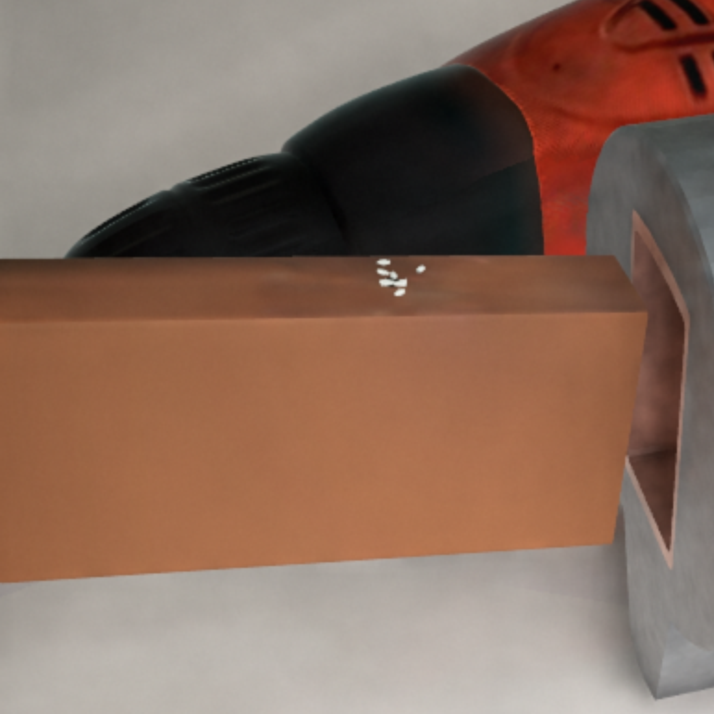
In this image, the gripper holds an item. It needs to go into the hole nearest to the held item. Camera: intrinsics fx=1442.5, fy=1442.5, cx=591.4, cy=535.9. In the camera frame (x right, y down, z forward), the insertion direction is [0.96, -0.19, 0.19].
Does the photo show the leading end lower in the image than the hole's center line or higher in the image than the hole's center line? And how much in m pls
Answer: 0.0000 m
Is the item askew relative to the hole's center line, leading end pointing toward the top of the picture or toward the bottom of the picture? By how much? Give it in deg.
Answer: 7° down
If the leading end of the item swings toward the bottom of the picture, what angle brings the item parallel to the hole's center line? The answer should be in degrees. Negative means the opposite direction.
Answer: -7
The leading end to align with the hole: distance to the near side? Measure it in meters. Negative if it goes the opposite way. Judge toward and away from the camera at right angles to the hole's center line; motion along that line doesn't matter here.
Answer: -0.0001
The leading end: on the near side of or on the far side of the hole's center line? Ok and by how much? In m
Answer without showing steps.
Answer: 0.0001 m to the near side
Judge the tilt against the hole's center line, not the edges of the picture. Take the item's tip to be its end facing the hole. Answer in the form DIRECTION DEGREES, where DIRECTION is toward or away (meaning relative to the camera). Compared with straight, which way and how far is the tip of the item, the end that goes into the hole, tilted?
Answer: away 5
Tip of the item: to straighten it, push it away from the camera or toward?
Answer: Toward
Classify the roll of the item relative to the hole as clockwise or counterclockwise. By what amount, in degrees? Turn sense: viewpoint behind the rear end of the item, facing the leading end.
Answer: 8° counterclockwise
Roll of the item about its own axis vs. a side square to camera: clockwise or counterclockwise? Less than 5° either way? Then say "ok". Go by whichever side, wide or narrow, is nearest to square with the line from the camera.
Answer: Clockwise
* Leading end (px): (612, 402)
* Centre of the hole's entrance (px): (653, 395)
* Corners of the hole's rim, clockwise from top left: (635, 222), (685, 318), (669, 555), (626, 456)
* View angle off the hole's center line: 75°
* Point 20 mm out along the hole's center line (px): (523, 418)
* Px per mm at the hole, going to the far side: 1.7
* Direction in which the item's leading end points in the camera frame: [0.96, -0.06, 0.28]
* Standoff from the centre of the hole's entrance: 0.0064 m
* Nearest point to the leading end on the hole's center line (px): (611, 402)
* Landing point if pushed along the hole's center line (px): (653, 395)
